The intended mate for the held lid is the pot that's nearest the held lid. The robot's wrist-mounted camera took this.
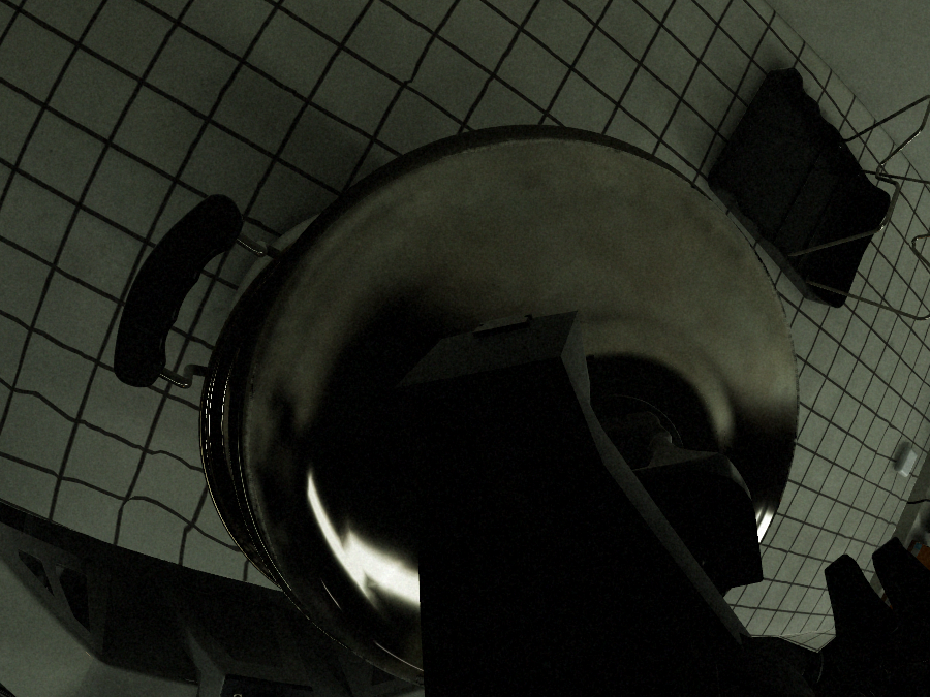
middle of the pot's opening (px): (442, 432)
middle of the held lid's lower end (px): (547, 438)
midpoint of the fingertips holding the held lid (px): (636, 495)
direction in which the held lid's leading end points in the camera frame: [-0.42, -0.09, 0.90]
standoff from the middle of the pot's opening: 85.3 mm
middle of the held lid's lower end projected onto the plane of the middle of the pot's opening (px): (458, 369)

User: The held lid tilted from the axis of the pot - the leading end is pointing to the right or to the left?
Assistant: right

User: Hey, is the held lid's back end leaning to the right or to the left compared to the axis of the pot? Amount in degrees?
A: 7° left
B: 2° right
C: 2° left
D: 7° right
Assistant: A

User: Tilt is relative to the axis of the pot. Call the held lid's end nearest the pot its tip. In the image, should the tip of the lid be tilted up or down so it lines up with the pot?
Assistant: up

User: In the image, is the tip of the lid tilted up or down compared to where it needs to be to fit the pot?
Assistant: down

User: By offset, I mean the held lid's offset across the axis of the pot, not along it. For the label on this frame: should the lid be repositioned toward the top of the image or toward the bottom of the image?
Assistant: Bottom

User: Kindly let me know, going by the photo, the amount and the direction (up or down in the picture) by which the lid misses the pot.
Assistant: Up, 29.9 mm
